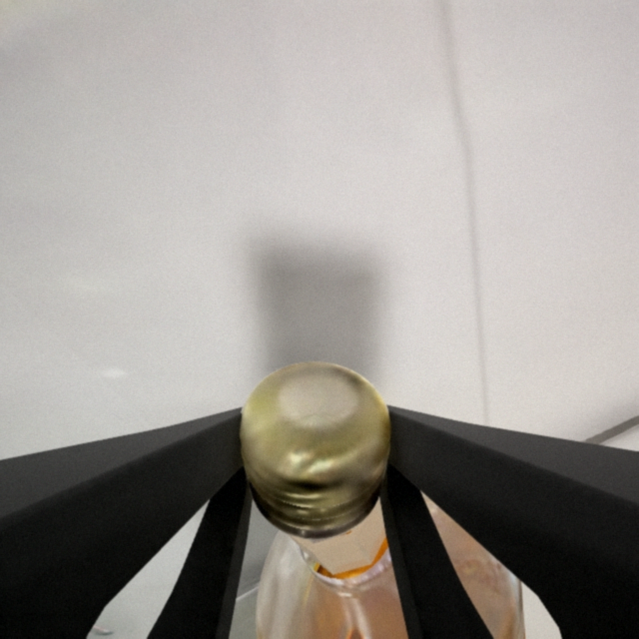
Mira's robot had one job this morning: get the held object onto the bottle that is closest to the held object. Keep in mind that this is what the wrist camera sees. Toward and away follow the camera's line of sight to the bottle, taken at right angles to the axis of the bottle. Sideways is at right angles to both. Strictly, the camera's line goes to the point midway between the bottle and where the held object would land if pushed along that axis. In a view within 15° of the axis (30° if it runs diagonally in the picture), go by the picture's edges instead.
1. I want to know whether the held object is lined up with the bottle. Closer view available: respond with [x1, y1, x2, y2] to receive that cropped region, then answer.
[220, 390, 440, 610]
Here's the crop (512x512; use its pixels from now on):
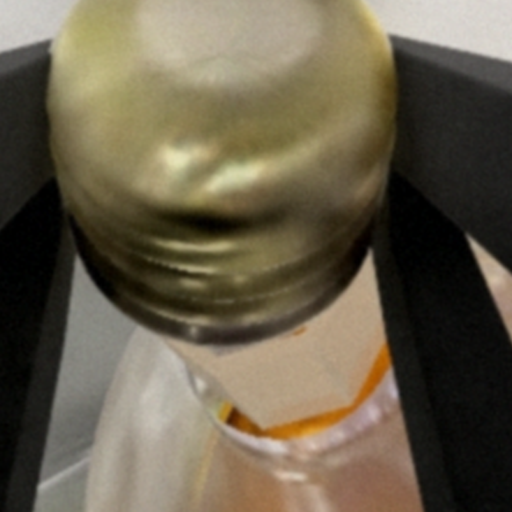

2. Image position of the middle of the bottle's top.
(245, 239)

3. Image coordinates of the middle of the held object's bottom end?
(223, 176)

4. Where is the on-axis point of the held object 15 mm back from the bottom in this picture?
(227, 83)

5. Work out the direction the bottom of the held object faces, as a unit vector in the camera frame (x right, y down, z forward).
[-0.03, 0.76, 0.65]

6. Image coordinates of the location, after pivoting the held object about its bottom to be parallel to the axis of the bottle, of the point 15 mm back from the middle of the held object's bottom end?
(164, 85)

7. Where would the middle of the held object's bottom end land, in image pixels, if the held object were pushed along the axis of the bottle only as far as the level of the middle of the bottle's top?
(248, 215)

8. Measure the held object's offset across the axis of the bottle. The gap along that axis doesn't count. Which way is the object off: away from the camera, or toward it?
away

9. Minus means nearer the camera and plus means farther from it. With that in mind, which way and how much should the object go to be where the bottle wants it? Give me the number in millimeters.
-1.8 mm

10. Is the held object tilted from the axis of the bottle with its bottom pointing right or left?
Left

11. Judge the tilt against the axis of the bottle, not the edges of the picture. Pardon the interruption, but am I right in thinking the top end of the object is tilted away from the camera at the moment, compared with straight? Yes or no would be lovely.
No

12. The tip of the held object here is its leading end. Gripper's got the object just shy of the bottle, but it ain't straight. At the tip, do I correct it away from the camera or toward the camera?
Toward
